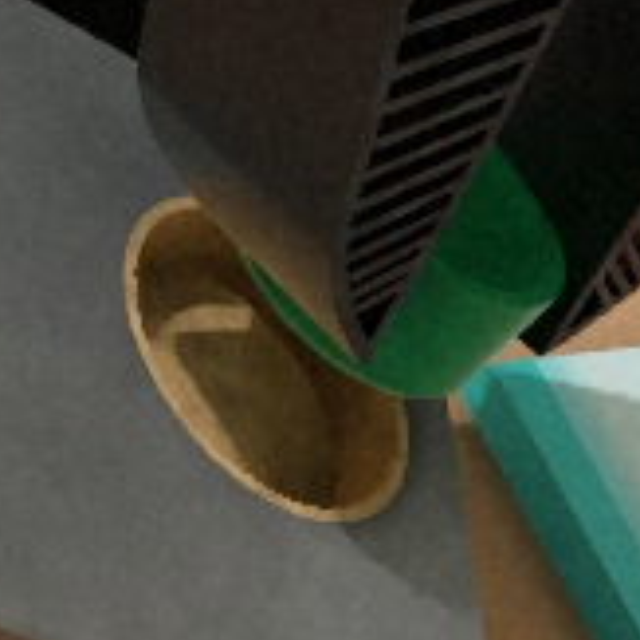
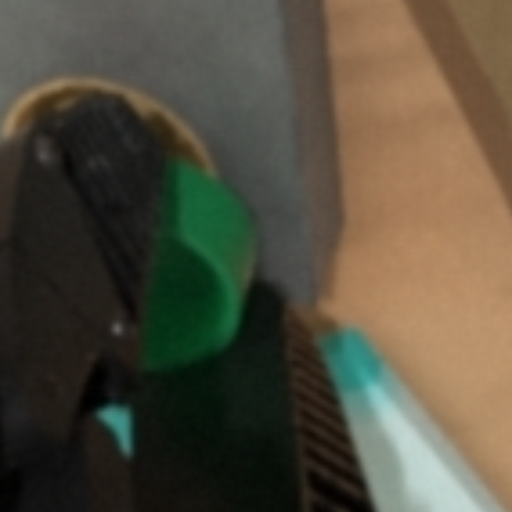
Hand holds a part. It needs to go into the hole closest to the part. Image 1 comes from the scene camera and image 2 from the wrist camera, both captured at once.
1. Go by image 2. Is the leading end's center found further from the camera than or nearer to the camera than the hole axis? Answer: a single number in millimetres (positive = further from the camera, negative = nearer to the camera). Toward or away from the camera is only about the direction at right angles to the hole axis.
1.2
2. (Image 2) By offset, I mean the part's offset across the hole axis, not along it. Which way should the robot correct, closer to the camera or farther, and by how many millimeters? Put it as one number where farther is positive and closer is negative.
-1.2 mm
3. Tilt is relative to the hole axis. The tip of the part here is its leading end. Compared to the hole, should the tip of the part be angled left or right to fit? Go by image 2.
Right.
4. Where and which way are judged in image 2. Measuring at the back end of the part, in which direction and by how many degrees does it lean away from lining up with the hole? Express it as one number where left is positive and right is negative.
-4°
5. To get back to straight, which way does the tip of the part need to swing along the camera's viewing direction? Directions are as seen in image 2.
Toward the camera
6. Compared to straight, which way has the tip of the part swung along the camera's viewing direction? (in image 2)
Away from the camera
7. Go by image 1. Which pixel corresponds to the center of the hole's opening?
[270, 352]
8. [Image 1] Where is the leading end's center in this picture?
[344, 280]
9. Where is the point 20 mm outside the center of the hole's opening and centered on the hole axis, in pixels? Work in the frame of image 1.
[415, 235]
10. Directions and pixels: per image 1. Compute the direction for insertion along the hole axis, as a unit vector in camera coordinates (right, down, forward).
[-0.64, 0.60, 0.48]
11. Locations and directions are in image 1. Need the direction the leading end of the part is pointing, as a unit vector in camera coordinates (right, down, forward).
[-0.60, 0.68, 0.42]
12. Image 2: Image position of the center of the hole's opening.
[108, 171]
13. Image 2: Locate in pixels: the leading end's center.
[159, 228]
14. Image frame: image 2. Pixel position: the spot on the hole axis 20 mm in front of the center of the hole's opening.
[60, 260]
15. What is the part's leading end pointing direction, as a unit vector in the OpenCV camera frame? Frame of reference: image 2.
[0.28, -0.50, 0.82]
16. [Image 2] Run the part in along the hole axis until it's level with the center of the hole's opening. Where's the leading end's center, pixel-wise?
[168, 208]
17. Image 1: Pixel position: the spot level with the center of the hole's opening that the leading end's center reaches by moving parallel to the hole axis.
[313, 306]
